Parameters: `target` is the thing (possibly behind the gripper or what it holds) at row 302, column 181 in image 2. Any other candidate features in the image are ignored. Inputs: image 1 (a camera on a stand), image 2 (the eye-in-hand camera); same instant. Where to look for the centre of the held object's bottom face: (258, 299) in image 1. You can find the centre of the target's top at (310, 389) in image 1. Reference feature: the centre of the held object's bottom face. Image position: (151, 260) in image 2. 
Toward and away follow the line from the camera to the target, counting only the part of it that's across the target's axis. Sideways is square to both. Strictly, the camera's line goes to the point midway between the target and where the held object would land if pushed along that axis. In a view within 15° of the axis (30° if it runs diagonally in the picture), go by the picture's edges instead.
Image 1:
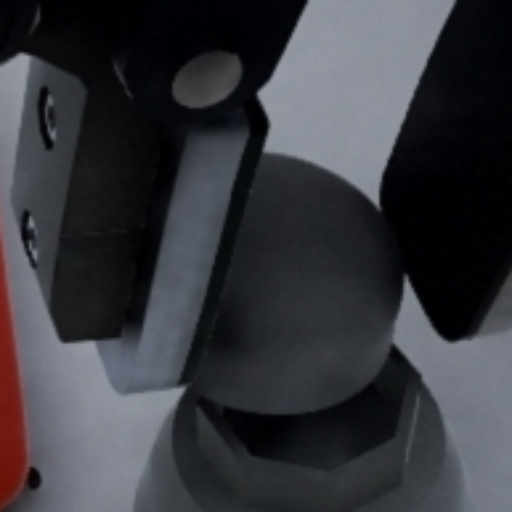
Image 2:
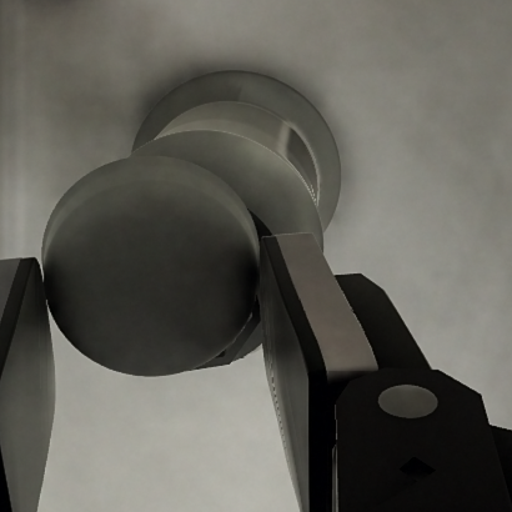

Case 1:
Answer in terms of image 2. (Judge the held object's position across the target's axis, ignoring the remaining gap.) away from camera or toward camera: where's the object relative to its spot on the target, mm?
toward camera, 6.6 mm

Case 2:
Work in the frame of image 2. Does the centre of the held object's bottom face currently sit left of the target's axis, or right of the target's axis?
left

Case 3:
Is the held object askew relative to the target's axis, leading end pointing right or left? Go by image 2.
left

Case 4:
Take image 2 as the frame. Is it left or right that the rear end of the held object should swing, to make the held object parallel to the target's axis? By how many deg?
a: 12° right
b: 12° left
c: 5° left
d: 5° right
b

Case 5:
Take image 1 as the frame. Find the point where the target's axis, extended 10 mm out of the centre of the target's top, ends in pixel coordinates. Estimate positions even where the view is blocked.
(313, 329)

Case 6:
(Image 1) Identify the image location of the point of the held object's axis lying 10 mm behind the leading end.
(279, 236)

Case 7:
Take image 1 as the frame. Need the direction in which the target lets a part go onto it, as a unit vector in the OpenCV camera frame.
[-0.03, 0.67, 0.74]

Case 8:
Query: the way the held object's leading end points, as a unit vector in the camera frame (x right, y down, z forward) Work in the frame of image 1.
[-0.24, 0.65, 0.73]

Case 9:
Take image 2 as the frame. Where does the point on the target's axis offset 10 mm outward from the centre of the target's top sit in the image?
(169, 331)

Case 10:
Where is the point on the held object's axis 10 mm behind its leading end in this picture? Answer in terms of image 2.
(151, 293)

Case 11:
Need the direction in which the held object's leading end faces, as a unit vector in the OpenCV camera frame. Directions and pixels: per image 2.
[-0.03, -0.47, 0.88]

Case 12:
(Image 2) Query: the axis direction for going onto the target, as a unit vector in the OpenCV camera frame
[0.17, -0.40, 0.90]

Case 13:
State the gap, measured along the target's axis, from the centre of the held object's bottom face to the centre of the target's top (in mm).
6.1 mm

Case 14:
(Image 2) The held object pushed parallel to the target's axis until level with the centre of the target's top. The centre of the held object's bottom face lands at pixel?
(159, 245)

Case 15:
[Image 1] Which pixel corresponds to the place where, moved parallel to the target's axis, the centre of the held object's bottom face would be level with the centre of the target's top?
(257, 336)
